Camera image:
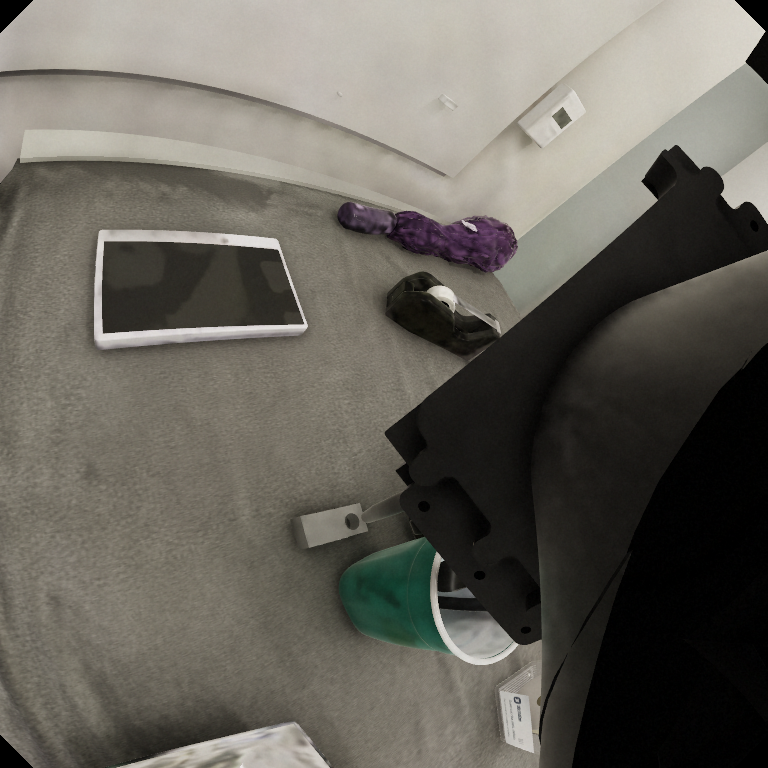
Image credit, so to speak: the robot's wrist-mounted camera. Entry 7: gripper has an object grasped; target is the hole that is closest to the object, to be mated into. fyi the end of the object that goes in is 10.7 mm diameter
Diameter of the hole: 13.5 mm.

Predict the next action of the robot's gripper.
Swing the object's rear end 4 degrees toward the bottom of the picture and 7 degrees to the far side, pivoting on its leading end. Move the object 3.3 mm to the near side. Then guide it straight in.
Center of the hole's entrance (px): [352, 521]
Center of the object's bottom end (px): [365, 517]
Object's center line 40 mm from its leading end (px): [391, 506]
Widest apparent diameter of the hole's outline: 17 px
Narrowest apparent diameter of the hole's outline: 14 px
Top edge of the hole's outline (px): [349, 513]
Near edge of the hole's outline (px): [345, 523]
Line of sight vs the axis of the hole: 33 degrees
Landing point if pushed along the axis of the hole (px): [355, 520]
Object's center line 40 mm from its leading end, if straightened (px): [398, 508]
